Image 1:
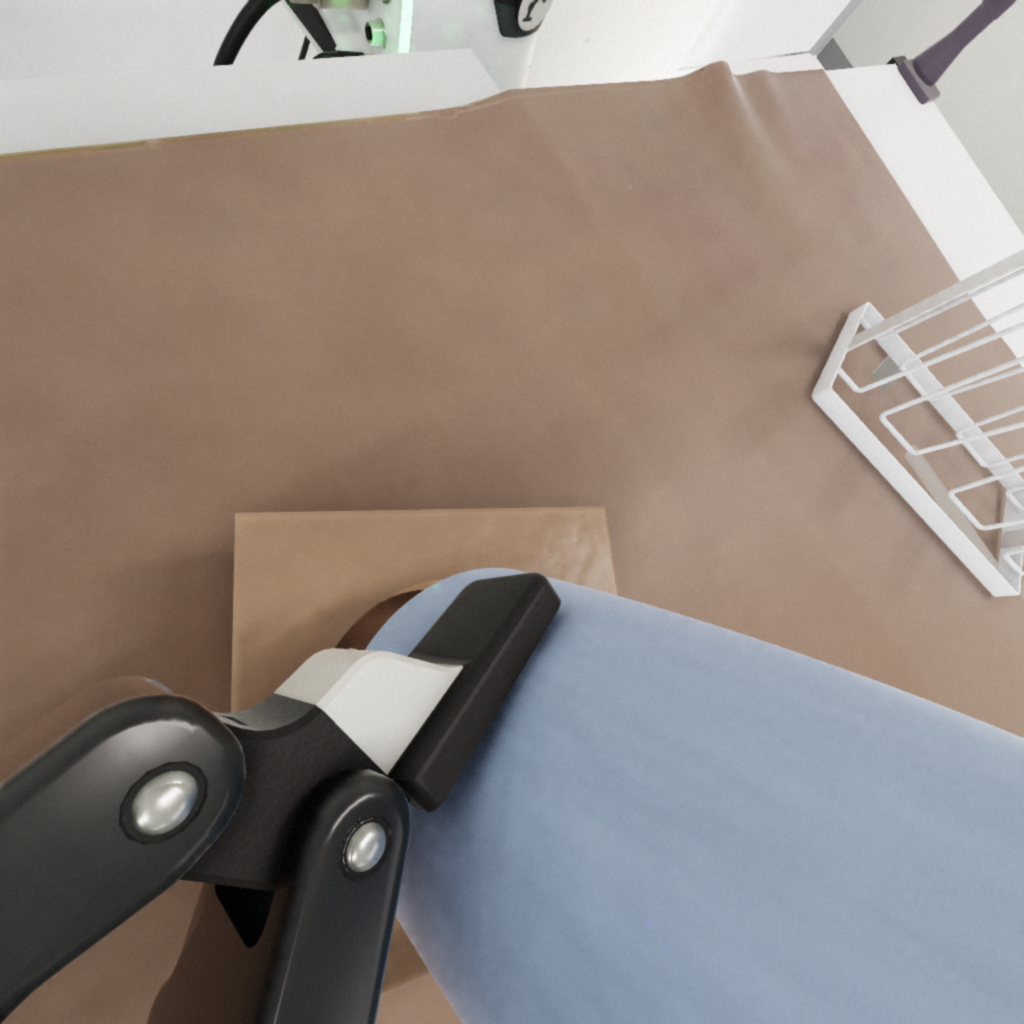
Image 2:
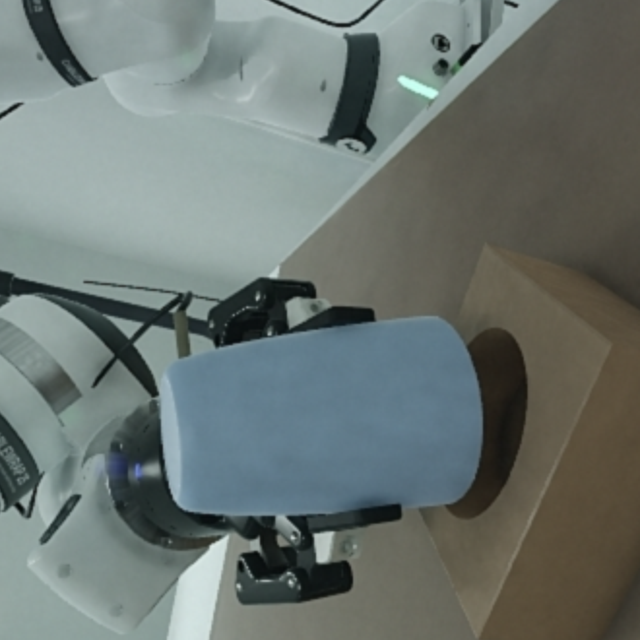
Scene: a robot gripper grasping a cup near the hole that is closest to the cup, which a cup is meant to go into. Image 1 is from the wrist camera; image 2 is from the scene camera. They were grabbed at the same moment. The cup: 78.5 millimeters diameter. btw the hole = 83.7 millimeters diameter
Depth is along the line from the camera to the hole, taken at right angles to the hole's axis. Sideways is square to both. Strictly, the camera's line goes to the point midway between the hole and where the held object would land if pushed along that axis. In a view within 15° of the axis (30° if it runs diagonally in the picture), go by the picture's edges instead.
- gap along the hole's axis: 21.0 mm
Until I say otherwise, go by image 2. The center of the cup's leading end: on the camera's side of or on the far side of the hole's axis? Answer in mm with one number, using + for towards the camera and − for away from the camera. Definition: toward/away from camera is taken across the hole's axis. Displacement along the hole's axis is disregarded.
+3.8
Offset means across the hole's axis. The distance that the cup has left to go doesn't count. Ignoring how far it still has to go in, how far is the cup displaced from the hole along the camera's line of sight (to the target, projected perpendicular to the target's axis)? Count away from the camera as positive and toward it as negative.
-3.8 mm
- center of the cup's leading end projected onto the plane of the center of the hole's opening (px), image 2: (480, 419)
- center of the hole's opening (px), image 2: (475, 422)
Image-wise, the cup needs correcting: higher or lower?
Lower
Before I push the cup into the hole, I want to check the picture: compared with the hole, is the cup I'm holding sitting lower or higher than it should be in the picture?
higher
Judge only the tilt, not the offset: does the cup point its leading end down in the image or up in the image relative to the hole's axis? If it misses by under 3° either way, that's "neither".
up
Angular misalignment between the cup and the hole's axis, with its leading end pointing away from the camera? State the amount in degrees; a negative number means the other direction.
+5
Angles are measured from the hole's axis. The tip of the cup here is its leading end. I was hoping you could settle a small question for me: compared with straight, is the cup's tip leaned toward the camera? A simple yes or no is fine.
No
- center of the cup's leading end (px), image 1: (486, 715)
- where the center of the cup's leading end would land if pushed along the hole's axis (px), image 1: (464, 704)
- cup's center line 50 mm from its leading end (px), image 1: (631, 816)
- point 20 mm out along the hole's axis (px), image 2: (434, 413)
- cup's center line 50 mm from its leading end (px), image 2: (322, 421)
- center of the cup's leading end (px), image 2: (436, 409)
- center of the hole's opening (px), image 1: (456, 717)
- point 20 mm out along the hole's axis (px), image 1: (476, 729)
